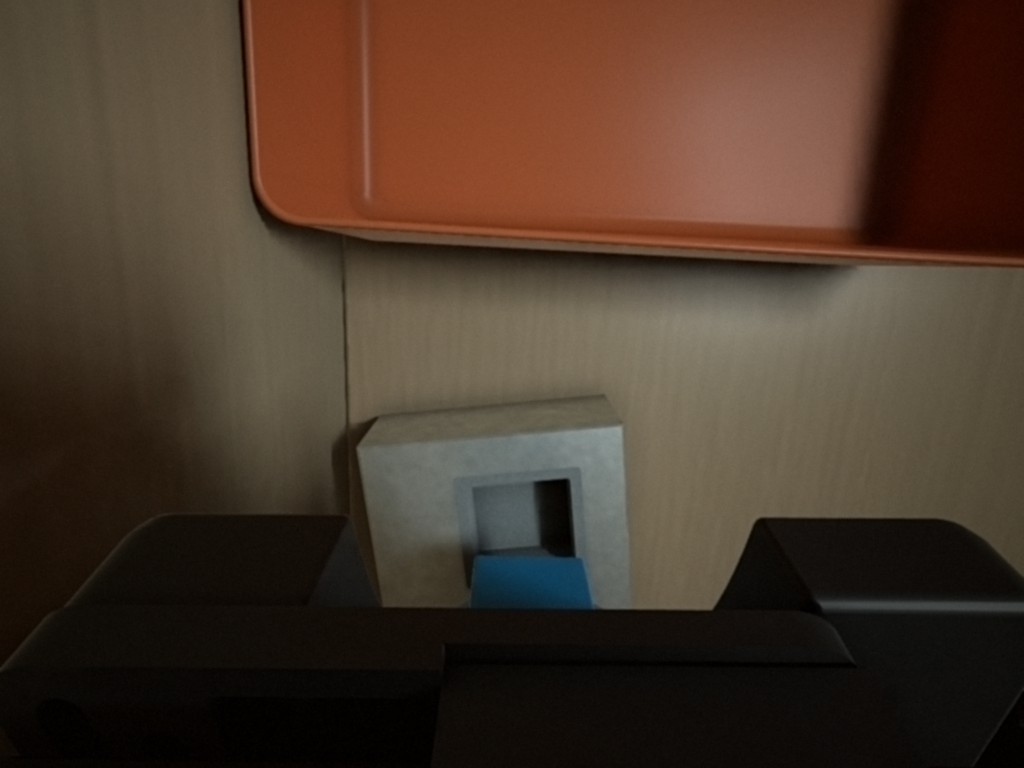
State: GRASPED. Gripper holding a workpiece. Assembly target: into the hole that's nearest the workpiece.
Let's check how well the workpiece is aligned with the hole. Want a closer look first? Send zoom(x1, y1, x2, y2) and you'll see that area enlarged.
zoom(340, 430, 610, 700)
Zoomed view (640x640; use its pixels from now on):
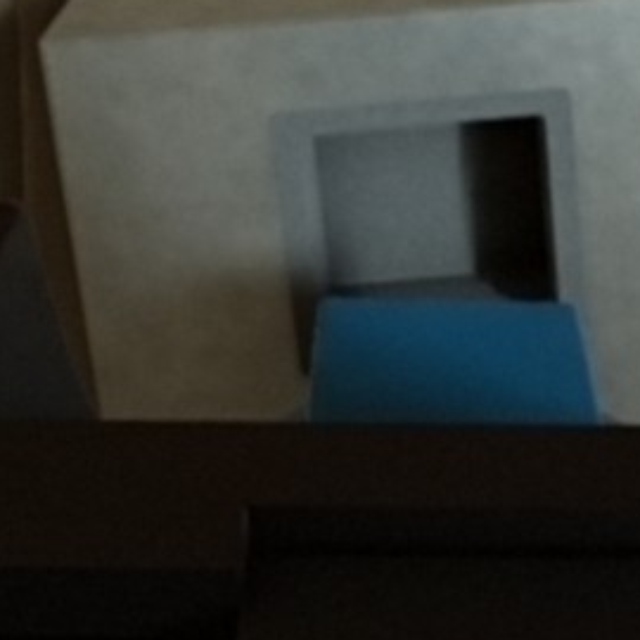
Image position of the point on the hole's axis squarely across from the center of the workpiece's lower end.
(435, 339)
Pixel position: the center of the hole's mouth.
(431, 236)
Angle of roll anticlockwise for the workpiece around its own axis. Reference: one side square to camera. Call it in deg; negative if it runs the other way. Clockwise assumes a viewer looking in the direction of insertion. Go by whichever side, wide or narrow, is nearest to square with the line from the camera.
-4
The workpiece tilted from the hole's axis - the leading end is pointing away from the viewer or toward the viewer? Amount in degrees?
1 deg toward
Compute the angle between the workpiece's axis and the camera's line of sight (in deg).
36
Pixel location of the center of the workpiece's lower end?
(445, 408)
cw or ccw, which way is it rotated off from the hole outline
cw
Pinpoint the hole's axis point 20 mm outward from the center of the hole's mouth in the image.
(435, 318)
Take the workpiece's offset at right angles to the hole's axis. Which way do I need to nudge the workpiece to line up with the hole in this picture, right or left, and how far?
Left, 1 mm
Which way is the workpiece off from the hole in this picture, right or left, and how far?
Right, 1 mm
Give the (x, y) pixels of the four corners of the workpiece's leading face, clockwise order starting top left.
(319, 294), (578, 299), (565, 516), (318, 512)
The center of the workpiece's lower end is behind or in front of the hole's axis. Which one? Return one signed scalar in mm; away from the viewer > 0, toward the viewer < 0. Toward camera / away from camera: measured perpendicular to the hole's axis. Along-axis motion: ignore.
+9
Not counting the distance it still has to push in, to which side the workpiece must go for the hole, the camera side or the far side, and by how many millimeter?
To the camera side, 9 mm.
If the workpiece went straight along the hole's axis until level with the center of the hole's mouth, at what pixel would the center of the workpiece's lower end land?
(440, 297)
